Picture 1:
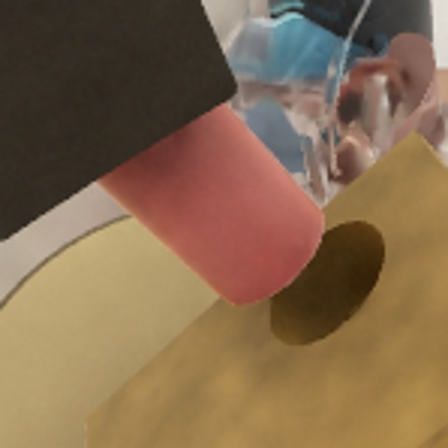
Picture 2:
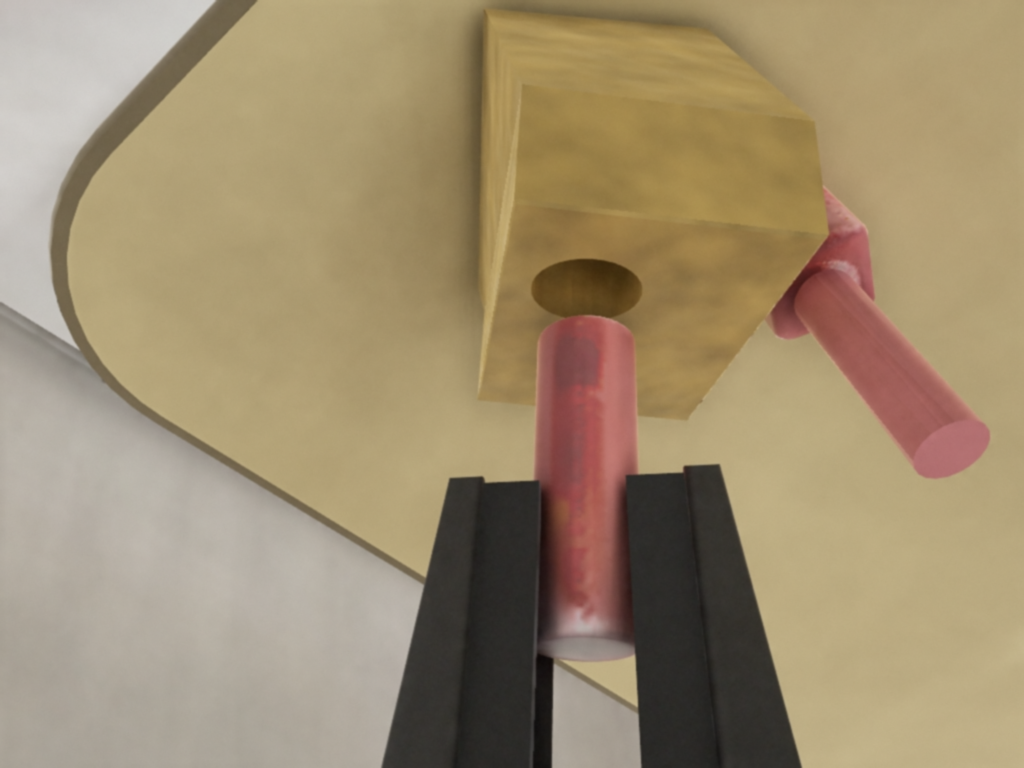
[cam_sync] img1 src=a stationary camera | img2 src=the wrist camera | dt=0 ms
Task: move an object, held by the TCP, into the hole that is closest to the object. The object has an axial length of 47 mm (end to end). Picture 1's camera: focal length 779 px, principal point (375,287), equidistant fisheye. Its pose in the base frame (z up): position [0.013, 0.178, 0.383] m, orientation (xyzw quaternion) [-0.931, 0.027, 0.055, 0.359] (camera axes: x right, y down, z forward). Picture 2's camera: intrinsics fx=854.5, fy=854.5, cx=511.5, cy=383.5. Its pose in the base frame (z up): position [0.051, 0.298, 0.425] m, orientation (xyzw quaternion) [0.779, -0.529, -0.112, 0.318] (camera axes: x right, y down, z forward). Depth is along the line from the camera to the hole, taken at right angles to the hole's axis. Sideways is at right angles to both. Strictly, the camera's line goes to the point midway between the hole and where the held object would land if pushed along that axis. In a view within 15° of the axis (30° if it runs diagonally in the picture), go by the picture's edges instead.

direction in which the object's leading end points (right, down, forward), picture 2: [0.04, -0.86, 0.51]
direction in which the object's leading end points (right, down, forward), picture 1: [0.52, 0.59, 0.62]
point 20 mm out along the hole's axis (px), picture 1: (209,178)
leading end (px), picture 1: (276,258)
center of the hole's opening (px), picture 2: (586,291)
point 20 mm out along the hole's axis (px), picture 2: (583,408)
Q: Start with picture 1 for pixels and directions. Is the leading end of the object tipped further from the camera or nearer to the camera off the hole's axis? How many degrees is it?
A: further, 2°
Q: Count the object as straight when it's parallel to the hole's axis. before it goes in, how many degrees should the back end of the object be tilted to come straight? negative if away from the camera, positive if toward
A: -2°
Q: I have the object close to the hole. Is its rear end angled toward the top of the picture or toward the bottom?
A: Top
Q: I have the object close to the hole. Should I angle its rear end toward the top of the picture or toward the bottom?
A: Bottom
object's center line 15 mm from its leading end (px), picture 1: (193,170)
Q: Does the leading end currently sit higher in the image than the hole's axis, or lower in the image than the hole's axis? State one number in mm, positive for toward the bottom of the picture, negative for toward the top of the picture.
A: 2
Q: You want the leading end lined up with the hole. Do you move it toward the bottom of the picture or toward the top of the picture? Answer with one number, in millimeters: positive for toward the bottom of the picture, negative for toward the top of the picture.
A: -2
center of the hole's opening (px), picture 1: (324,281)
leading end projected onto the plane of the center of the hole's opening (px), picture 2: (587,297)
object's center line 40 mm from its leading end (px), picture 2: (586,594)
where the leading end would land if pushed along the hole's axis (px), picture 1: (315,292)
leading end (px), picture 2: (586,337)
